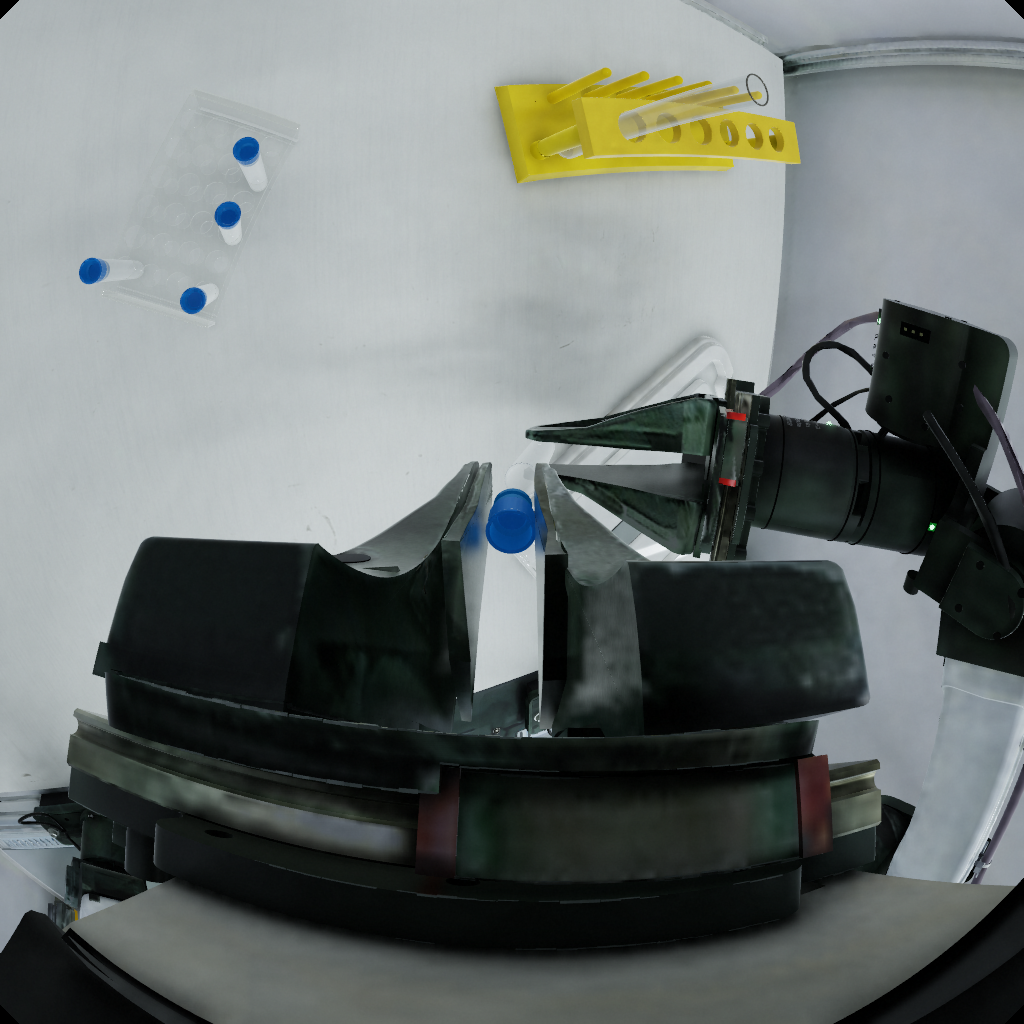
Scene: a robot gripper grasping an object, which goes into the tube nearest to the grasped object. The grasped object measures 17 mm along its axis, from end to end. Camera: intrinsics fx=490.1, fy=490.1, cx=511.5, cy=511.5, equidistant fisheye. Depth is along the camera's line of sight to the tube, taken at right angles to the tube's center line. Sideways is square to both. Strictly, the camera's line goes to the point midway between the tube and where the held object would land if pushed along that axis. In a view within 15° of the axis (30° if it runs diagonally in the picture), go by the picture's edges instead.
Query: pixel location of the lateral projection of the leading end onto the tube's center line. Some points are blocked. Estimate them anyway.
(507, 503)

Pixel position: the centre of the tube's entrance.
(522, 480)

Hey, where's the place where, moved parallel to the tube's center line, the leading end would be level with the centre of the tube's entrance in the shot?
(526, 480)

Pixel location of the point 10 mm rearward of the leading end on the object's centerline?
(511, 520)

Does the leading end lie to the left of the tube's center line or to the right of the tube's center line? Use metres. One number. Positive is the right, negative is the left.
0.0014

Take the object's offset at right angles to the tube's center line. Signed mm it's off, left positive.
-1.4 mm

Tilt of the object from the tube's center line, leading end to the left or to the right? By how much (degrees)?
Left, 11°

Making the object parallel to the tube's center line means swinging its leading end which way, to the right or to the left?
Right

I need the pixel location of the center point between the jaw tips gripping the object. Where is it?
(512, 446)

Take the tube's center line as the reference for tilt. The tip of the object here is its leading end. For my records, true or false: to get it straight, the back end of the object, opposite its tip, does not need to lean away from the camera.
True

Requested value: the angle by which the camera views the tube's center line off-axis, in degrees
16°

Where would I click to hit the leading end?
(513, 503)

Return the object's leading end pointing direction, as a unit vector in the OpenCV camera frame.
[0.04, -0.45, 0.89]
